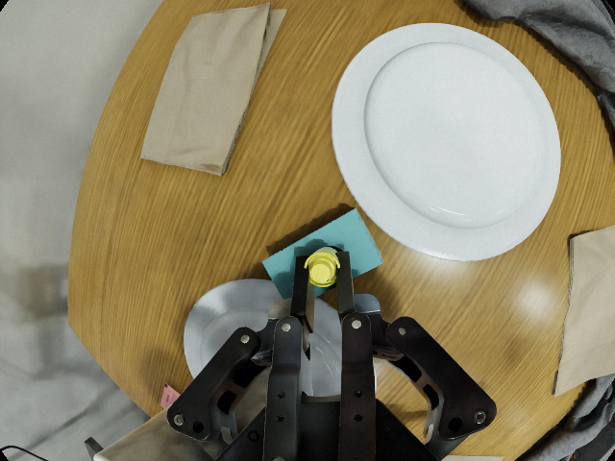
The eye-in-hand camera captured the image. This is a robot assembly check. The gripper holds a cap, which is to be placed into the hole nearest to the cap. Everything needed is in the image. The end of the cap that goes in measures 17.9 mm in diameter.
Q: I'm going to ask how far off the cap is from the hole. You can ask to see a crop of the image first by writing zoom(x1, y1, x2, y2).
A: zoom(270, 200, 370, 300)
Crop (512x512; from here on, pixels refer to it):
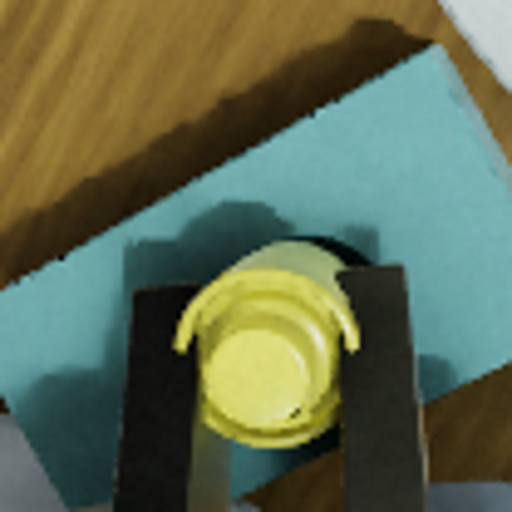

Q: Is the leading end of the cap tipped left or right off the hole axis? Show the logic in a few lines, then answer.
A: Leading end at (293, 307)
20 mm back along its center line: (268, 356)
If it were straight, that would be at (260, 348)
The difference has a component of 7.9 px right
At about 10.03 px/mm, that's 7.9 / 10.03 = 0.8 mm
Its rear end leans asin(0.8 / 20) = 2° that way, so its leading end points left
So: left

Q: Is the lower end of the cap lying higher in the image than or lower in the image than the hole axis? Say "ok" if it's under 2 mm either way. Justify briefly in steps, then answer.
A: Leading end at (293, 307), hole at (311, 315)
Gap along the axis ≈ 2.8 mm
Pushed straight in, it lands at (297, 302)
Its miss has a component of 12.9 px up in the image
Scale that way ≈ 8.53 px/mm
Offset = 12.9 / 8.53 = 1.5 mm
So: ok

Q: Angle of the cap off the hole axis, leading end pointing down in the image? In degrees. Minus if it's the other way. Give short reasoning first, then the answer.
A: Leading end at (293, 307)
20 mm back along its center line: (268, 356)
If it were straight, that would be at (260, 348)
The difference has a component of 8.5 px down in the image
At about 9.87 px/mm, that's 8.5 / 9.87 = 0.9 mm
Its rear end leans asin(0.9 / 20) = 3° that way, so its leading end points up in the image
So: -3
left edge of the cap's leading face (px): (225, 304)
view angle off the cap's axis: 16 deg
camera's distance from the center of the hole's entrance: 15.3 cm
